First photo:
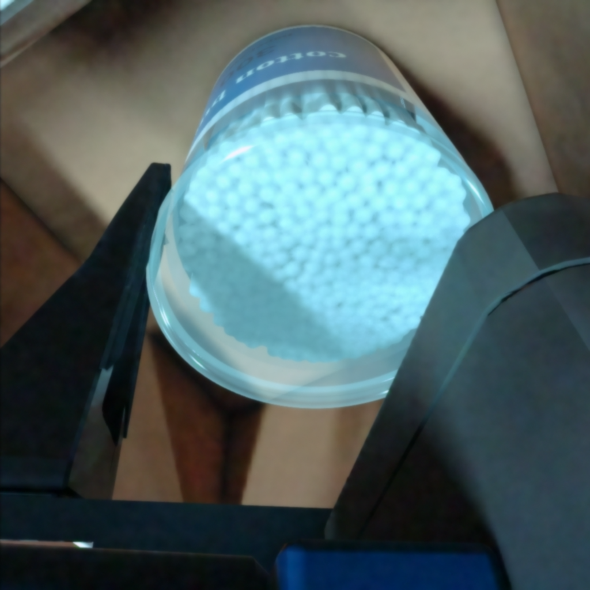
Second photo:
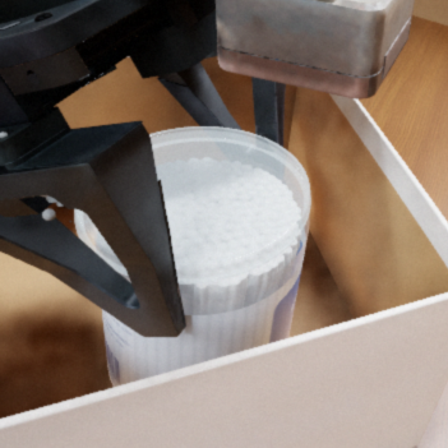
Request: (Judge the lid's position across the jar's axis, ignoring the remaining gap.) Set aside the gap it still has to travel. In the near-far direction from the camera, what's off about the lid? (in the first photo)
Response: It's too far from the camera.
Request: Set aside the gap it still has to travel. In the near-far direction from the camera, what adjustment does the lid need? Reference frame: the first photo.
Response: Move it nearer the camera.
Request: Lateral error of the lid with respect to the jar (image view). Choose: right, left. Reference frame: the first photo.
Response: Left
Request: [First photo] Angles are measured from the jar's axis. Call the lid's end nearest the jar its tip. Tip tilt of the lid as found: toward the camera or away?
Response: As found, the tip is tilted 4° toward the camera.
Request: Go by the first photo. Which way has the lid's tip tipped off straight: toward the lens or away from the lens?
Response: Toward the lens, by 4°.
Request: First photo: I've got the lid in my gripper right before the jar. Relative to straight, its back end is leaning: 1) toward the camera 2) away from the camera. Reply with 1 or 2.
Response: 2
